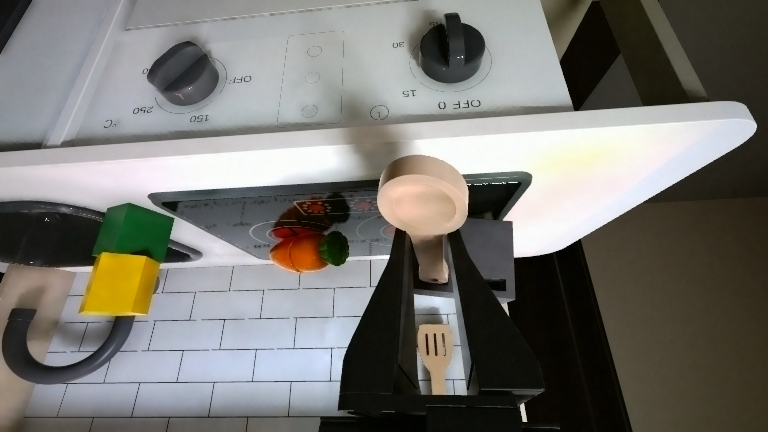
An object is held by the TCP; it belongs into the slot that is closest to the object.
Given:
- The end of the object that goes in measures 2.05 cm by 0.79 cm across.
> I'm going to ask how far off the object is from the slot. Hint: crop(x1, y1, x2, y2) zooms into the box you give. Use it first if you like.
crop(390, 240, 490, 340)
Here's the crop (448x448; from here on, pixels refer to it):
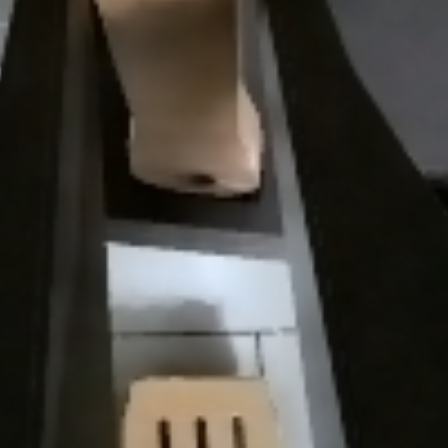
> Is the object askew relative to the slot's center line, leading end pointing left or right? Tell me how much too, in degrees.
5° right
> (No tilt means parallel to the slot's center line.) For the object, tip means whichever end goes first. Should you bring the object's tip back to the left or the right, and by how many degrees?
The left, 5°
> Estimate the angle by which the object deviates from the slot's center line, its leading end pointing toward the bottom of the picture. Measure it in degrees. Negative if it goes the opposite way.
+4
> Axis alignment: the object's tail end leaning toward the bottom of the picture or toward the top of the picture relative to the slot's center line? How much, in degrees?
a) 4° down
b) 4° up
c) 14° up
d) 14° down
b
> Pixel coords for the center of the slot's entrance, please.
(197, 170)
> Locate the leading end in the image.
(198, 170)
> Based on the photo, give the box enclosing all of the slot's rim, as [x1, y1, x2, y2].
[131, 138, 263, 204]
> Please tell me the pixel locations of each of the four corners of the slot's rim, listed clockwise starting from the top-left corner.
(135, 138), (263, 150), (261, 204), (131, 190)
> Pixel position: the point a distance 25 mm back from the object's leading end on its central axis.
(193, 129)
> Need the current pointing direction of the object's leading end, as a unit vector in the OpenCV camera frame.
[0.18, 0.43, 0.89]
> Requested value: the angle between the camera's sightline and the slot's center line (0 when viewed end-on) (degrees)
11
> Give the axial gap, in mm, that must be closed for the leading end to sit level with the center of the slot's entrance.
Can't tell exactly from nearly end-on: about 0 to 16 mm. A side view would settle it.
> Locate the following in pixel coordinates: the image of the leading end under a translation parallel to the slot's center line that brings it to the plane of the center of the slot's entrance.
(198, 171)
